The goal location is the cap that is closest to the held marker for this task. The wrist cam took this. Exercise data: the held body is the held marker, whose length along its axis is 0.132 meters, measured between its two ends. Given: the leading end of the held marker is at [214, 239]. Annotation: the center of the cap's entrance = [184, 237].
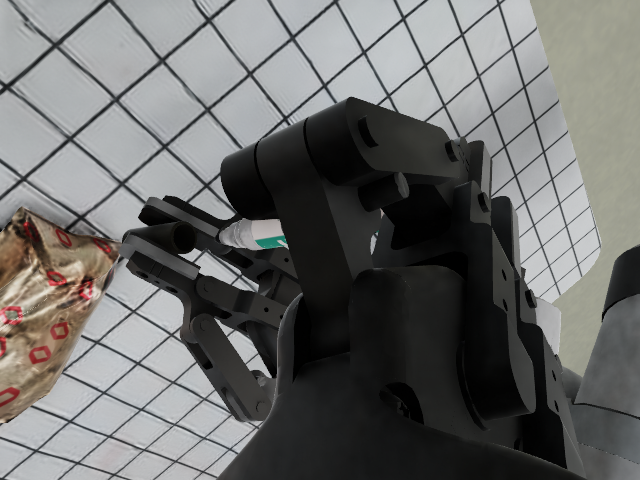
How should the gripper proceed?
Swing the held marker's rear end 3 deg down in the image and 5 deg away from the camera, pivoting on its leading end. Shift the held marker 3.0 mm towards the camera. Then push it straight in.
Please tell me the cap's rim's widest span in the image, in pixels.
27 px
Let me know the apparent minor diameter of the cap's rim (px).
22 px
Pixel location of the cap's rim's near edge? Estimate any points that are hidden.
[173, 238]
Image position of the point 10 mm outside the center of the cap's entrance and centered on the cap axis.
[198, 236]
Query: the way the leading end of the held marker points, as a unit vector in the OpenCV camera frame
[-0.71, 0.11, 0.70]
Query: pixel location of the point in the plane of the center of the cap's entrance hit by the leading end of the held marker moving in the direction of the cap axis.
[189, 241]
